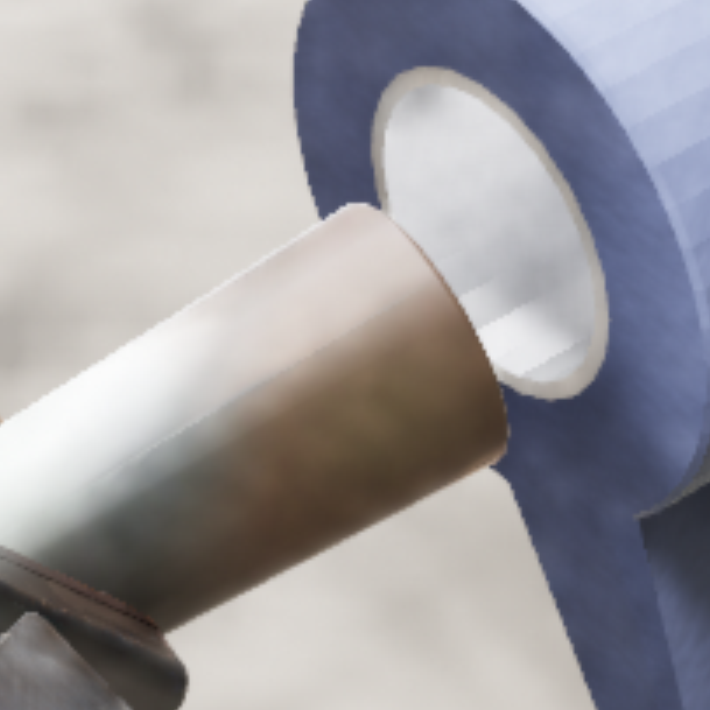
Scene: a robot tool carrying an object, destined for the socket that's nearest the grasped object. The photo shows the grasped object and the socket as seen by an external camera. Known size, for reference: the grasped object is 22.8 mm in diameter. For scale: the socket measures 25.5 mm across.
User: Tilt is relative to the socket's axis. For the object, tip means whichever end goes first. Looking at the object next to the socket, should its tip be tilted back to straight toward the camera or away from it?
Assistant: Its tip should be tilted back away from the camera.
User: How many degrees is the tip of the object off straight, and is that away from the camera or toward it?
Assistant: 12°, toward the camera
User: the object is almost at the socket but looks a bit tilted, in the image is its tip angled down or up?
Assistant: its tip is angled up.
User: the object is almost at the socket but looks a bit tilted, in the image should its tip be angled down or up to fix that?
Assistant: its tip should be angled down.
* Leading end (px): [427, 329]
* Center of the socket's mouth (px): [485, 234]
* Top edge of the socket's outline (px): [407, 91]
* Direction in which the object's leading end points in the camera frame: [0.85, -0.46, 0.25]
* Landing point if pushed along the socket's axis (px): [509, 284]
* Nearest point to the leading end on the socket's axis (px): [403, 278]
